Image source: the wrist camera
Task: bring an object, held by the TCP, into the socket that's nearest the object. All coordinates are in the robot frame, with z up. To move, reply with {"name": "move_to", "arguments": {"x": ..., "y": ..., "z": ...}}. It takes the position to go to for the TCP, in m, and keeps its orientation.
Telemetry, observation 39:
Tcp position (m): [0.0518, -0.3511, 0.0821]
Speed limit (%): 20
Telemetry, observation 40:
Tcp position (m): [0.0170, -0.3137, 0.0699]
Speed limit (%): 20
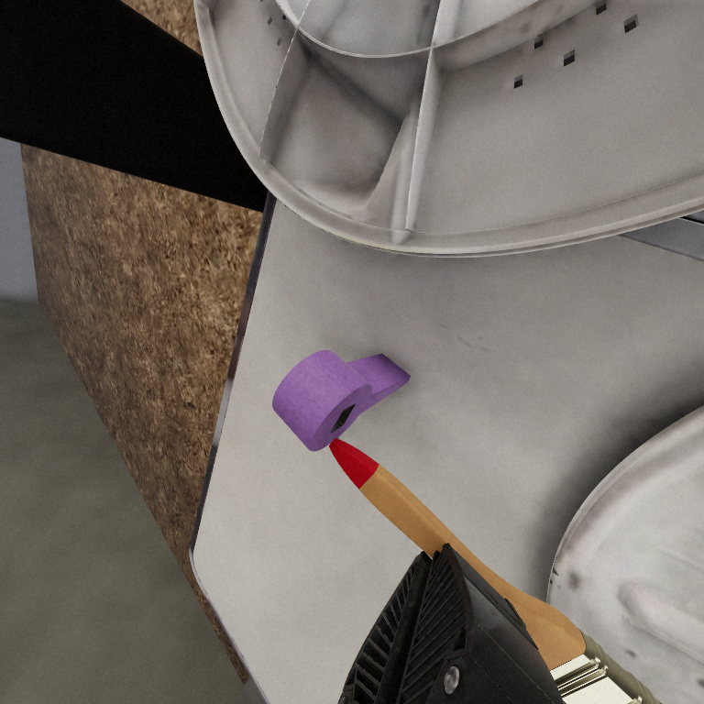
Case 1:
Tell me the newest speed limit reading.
20%

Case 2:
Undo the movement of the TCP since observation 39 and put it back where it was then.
{"name": "move_to", "arguments": {"x": 0.0518, "y": -0.3511, "z": 0.0821}}
